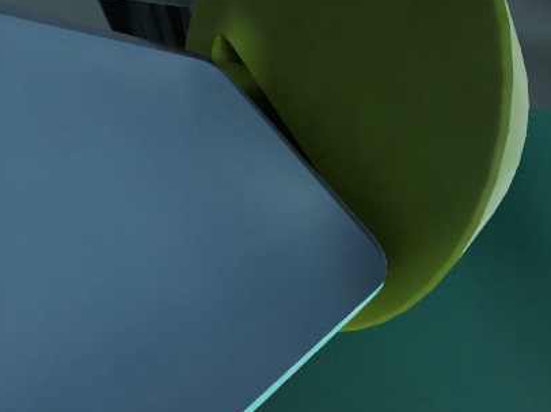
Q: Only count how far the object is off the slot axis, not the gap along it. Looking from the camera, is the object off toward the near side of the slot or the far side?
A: Near side
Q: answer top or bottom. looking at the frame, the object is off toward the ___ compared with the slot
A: bottom
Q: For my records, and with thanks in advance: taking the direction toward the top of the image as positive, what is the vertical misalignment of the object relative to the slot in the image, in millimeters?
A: -6.6 mm
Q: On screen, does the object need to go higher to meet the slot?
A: Yes
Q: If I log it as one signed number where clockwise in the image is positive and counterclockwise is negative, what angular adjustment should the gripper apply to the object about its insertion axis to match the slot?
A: 8°
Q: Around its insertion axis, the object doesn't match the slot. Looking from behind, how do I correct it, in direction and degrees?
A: Clockwise by 8°
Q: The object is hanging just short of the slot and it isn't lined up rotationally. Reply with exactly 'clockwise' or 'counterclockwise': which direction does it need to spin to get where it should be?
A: clockwise
